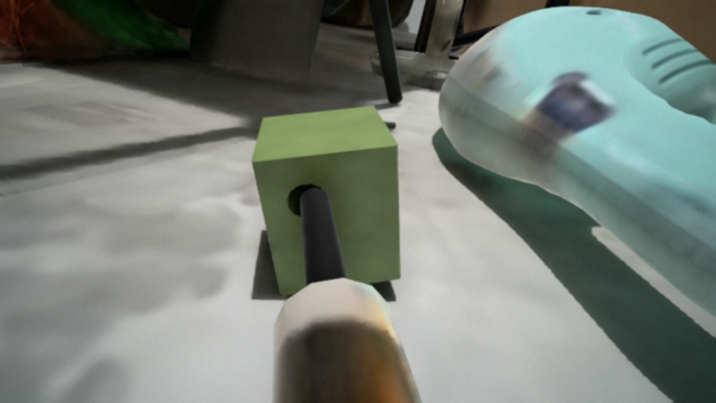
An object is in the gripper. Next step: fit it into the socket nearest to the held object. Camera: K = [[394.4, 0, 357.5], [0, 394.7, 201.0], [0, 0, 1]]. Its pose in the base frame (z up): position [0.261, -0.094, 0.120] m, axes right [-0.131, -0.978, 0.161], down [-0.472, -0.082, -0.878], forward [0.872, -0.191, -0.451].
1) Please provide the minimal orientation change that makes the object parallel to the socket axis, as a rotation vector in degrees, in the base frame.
[0, 0, 1]
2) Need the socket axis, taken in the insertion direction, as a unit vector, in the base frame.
[1.00, 0.00, 0.00]
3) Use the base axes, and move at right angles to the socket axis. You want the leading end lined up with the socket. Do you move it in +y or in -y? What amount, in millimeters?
+y, 1.3 mm
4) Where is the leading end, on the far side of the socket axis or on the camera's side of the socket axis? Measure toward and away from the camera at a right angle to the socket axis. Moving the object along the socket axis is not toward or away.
Camera's side
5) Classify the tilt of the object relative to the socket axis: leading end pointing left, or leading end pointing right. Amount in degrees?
Right, 1°
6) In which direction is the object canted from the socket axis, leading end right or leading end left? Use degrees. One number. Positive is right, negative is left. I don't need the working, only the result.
1
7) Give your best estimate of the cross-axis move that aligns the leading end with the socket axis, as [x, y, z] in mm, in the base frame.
[0.0, 1.3, -4.0]
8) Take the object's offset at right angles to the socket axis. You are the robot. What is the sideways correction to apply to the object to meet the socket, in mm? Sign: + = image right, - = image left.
-1.9 mm
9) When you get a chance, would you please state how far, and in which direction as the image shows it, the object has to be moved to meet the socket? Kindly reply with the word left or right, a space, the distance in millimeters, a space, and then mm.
left 1.9 mm
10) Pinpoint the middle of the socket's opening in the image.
(307,201)
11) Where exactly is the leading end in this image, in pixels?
(314,199)
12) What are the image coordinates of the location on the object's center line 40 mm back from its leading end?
(321,328)
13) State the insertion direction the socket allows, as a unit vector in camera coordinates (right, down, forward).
[-0.13, -0.47, 0.87]
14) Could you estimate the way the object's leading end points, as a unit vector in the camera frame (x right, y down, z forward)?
[-0.12, -0.47, 0.87]
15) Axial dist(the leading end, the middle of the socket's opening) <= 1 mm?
No
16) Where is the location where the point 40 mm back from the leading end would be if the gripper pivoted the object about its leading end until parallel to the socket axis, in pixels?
(324,328)
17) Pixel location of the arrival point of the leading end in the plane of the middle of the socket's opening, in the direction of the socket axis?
(313,187)
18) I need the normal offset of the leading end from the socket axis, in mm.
4.2 mm
